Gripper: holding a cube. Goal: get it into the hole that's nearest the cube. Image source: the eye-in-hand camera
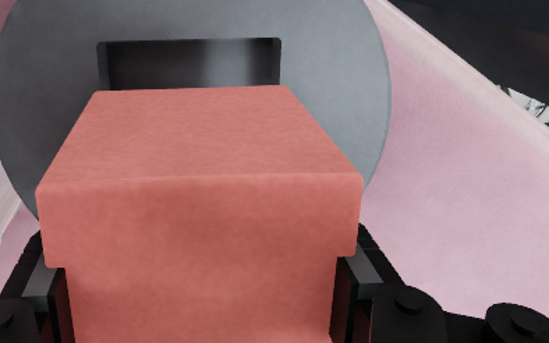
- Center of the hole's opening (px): (190, 127)
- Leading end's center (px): (193, 175)
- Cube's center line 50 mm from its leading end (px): (199, 260)
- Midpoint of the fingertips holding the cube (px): (197, 234)
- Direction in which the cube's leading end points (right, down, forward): [-0.04, -0.34, 0.94]
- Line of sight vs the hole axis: 22 degrees
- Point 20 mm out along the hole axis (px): (190, 146)
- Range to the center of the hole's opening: 19.0 cm
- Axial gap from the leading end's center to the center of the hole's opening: 27 mm
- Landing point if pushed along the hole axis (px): (192, 146)
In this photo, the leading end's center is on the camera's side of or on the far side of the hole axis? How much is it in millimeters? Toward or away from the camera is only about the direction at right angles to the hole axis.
Far side, 9 mm
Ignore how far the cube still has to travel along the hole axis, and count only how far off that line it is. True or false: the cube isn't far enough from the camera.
False
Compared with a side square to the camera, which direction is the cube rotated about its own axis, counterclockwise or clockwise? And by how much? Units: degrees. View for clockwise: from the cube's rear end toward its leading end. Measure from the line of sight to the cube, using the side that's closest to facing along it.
Clockwise, 2 degrees
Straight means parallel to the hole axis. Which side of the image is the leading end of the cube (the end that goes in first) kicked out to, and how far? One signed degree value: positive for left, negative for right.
2°
